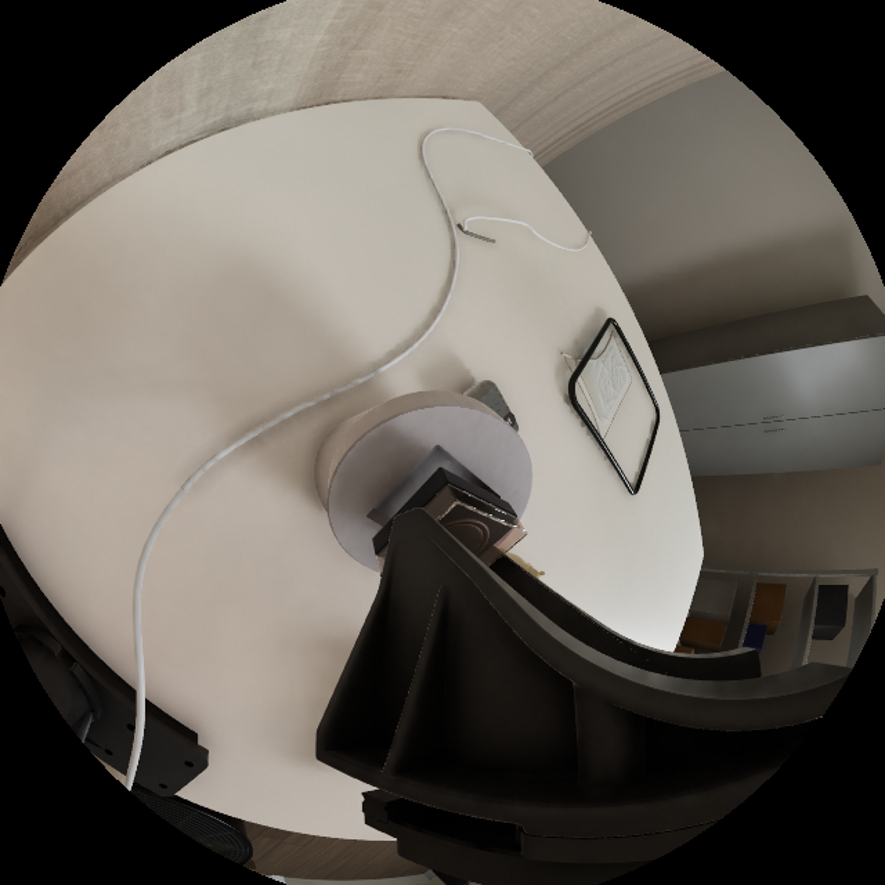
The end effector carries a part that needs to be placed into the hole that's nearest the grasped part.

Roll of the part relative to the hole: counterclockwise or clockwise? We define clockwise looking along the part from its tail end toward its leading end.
counterclockwise
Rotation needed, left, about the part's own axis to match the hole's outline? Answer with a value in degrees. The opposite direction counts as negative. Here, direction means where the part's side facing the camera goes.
-6.2
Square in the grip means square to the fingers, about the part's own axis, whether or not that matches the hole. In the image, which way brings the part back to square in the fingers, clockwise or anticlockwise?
clockwise
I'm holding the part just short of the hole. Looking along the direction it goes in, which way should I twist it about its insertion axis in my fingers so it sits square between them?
Clockwise
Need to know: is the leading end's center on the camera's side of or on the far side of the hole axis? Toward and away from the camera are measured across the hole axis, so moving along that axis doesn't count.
camera's side
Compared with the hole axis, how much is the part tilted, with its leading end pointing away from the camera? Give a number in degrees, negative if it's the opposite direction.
-9.1
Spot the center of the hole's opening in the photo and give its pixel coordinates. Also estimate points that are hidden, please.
[436, 507]
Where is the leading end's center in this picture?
[442, 520]
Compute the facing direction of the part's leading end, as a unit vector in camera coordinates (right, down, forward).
[-0.30, -0.55, 0.78]
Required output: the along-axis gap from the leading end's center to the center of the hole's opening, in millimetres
11.2
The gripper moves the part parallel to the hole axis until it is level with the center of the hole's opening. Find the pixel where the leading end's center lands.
[436, 504]
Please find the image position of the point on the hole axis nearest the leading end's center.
[443, 524]
